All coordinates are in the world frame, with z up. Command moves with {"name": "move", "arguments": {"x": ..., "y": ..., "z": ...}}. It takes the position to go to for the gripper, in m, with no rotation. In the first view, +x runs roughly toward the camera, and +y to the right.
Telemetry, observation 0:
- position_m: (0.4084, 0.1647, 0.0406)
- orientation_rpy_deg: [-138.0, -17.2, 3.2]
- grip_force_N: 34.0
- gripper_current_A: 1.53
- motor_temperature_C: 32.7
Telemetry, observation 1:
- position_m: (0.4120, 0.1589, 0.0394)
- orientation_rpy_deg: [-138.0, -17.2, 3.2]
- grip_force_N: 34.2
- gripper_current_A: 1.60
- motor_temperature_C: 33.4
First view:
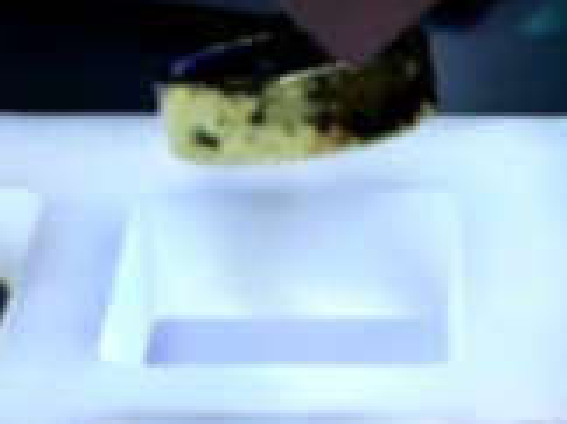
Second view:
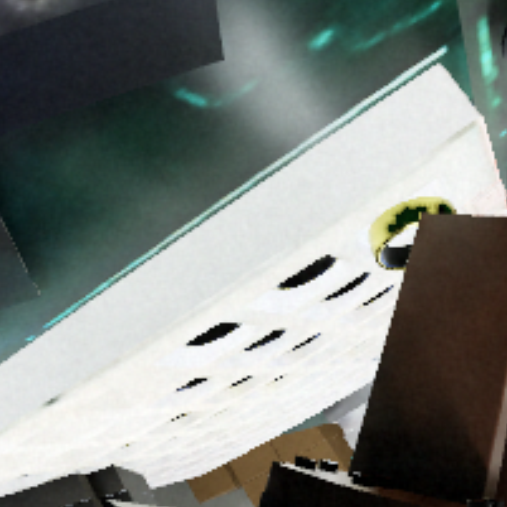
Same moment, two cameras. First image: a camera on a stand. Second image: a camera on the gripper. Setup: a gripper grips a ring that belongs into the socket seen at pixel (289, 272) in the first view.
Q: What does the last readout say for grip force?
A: 34.2 N
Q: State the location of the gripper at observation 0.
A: (0.4084, 0.1647, 0.0406)
